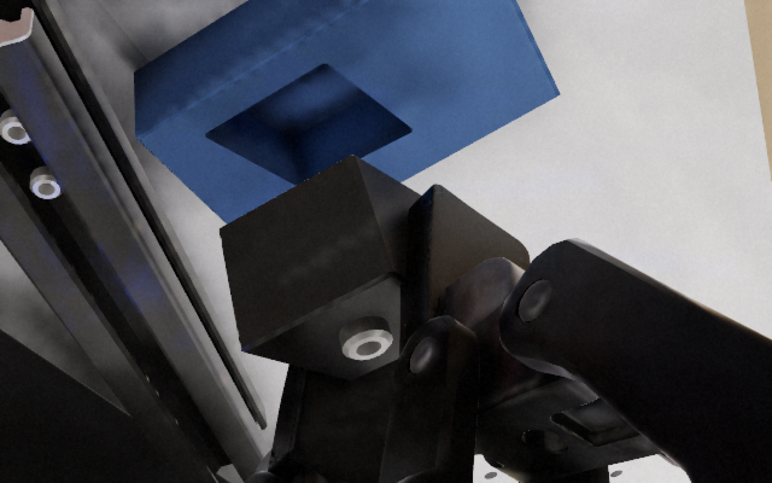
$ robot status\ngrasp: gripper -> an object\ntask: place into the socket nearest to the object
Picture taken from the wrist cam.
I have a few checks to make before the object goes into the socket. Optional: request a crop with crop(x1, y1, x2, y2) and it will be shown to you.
crop(100, 0, 520, 420)
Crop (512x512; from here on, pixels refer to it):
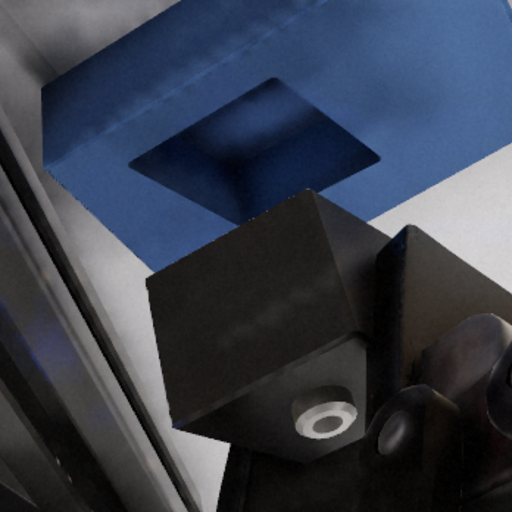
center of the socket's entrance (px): (258, 161)
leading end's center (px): (285, 264)
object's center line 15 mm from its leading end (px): (309, 347)
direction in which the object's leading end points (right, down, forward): [-0.26, -0.76, 0.60]
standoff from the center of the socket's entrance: 24.6 mm
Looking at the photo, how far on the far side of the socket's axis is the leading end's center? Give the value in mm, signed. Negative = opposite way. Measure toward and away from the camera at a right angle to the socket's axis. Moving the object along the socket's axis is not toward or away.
-0.8
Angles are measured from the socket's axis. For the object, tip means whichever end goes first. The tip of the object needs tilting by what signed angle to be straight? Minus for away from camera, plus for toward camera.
-6°
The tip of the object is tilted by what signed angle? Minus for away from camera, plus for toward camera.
+6°
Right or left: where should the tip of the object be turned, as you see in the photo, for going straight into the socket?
right
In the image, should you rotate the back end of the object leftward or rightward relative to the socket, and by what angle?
Leftward, 2°
